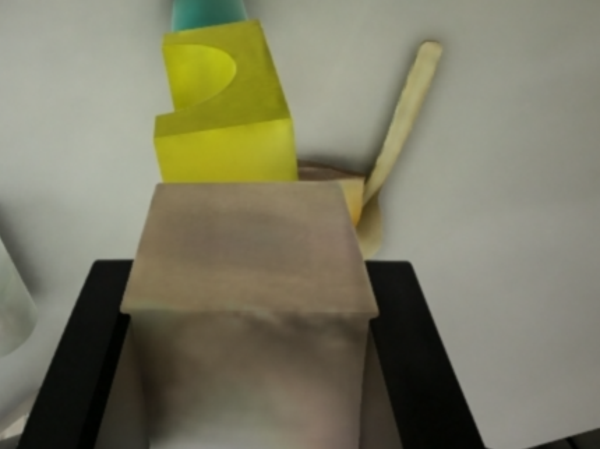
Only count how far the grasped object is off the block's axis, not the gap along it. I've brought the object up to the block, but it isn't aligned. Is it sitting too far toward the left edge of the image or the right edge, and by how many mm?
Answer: The right edge, 1.6 mm

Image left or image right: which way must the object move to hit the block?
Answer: Image left

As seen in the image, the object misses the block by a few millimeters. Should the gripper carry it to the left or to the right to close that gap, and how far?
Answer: To the left, 1.6 mm

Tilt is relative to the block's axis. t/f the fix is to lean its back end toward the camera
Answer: false

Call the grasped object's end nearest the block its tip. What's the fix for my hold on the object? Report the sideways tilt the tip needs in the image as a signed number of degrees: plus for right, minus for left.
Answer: -4.8°

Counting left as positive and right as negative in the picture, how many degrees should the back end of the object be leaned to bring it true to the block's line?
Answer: -4.8°

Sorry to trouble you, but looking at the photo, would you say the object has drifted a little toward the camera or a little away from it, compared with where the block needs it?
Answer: toward

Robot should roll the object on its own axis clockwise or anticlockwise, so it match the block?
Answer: anticlockwise

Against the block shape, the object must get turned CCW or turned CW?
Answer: CCW

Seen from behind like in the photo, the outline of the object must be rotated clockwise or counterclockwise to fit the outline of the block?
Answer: counterclockwise
